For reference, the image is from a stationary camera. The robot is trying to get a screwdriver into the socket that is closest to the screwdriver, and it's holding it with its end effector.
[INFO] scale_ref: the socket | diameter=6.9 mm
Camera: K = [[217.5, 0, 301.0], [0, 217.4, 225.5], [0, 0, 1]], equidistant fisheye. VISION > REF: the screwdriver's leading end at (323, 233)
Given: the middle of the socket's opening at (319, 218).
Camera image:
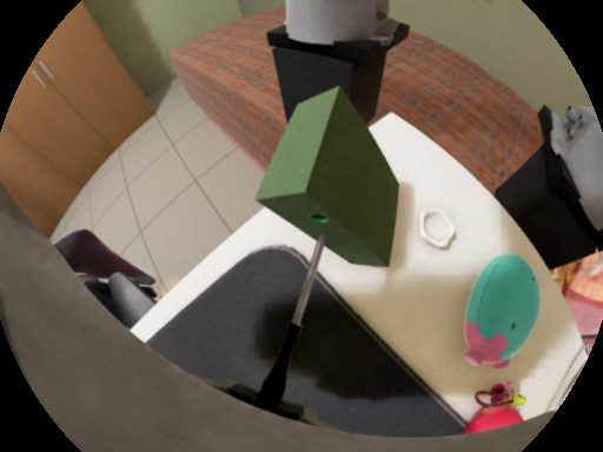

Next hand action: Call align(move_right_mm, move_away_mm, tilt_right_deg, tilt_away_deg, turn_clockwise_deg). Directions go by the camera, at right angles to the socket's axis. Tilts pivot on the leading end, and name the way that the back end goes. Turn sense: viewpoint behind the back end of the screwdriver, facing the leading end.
align(-3.1, -5.6, 1, -2, 0)
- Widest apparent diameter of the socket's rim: 18 px
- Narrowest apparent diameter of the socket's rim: 7 px
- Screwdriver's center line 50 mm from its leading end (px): (284, 357)
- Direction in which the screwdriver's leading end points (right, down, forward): [0.30, -0.91, 0.29]
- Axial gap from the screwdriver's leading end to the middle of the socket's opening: 3.3 mm
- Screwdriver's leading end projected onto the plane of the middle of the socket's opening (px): (325, 225)
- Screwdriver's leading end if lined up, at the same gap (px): (317, 226)
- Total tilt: 2°
